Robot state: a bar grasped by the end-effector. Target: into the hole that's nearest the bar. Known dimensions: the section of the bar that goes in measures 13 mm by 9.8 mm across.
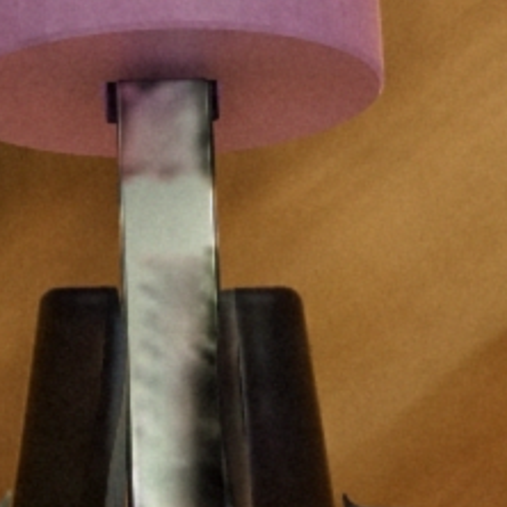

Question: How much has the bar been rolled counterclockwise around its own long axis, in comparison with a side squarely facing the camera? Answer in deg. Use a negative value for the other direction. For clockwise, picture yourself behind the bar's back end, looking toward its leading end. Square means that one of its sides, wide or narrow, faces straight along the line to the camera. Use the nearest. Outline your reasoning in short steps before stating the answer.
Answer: Across its leading end, its midline runs from [118, 99] to [211, 96]
Square to the camera, that would run from [118, 99] to [211, 97]
So it's rolled about 1° counterclockwise
Answer: +1
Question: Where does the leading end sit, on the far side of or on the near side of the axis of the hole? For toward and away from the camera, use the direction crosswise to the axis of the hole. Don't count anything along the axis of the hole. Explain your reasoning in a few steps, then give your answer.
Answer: Leading end at [164, 98], hole at [161, 102]
Gap along the axis ≈ 1.3 mm
Pushed straight in, it lands at [164, 85]
Its miss has a component of 16.8 px to the near side
Scale that way ≈ 2.86 px/mm
Offset = 16.8 / 2.86 = 5.9 mm
Answer: Near side
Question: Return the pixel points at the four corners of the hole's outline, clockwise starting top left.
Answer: [98, 82], [222, 77], [218, 120], [107, 124]
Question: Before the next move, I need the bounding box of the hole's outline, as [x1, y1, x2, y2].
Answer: [98, 77, 222, 124]
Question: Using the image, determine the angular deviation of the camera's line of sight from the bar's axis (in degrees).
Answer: 71 degrees
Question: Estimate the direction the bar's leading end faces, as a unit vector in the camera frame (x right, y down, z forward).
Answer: [0.00, -0.97, 0.26]
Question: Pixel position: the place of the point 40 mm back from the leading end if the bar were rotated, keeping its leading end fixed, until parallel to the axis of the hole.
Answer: [178, 499]
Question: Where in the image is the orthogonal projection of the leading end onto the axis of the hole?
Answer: [162, 114]
